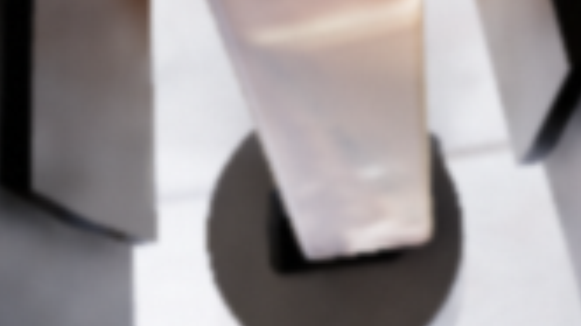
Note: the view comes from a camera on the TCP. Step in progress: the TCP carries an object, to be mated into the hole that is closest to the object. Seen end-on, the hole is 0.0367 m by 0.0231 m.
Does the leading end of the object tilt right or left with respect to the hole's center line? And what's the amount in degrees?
left, 1°
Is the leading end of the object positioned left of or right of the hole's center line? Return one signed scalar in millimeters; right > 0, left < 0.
9
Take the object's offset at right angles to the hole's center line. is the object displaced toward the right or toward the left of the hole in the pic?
toward the right
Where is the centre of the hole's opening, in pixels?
(332, 224)
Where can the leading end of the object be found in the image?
(361, 209)
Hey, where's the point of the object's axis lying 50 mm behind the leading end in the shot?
(349, 148)
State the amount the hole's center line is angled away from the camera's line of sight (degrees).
17°
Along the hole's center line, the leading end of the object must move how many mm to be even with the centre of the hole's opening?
Can't tell exactly from this far: roughly 0 to 16 mm. A closer look would help.
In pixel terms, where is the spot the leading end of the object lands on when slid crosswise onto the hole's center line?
(331, 222)
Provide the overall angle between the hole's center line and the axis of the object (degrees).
2°
